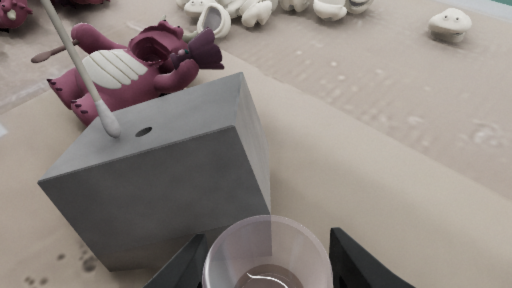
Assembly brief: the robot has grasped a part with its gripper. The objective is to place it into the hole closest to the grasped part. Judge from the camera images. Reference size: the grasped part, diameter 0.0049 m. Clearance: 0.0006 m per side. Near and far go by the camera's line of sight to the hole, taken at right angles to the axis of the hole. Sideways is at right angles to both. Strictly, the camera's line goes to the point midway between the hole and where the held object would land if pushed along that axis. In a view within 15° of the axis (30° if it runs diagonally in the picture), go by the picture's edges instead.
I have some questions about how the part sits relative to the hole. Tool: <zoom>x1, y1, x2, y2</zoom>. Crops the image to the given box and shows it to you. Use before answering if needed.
<zoom>80, 50, 200, 170</zoom>
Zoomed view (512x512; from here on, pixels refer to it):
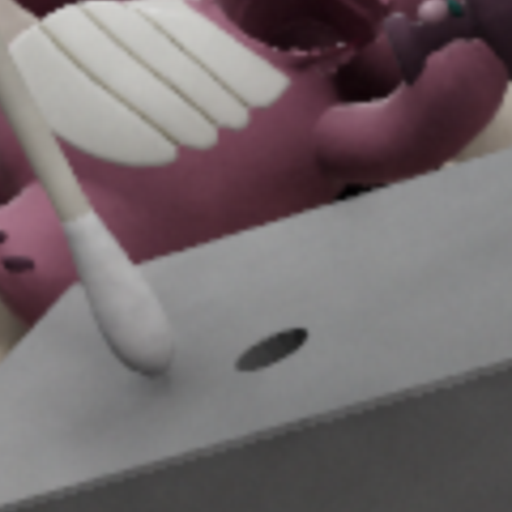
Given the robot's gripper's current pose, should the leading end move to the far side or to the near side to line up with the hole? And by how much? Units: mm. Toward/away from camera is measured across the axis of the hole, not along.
6 mm to the near side
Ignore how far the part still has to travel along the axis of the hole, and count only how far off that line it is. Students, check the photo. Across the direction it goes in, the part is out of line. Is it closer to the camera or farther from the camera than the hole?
Farther
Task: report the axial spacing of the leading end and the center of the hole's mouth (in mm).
0
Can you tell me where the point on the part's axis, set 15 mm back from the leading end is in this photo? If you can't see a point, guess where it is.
(70, 205)
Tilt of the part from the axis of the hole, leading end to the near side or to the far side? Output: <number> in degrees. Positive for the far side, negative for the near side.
-6
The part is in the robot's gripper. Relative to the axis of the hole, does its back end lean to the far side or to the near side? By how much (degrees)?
6° to the far side
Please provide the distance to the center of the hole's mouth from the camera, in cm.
12.4 cm
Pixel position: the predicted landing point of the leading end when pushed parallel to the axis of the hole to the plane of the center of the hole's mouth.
(162, 377)
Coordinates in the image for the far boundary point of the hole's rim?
(264, 338)
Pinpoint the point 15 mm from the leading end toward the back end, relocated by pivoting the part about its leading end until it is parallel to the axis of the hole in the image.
(62, 212)
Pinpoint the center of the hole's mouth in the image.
(272, 349)
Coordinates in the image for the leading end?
(160, 375)
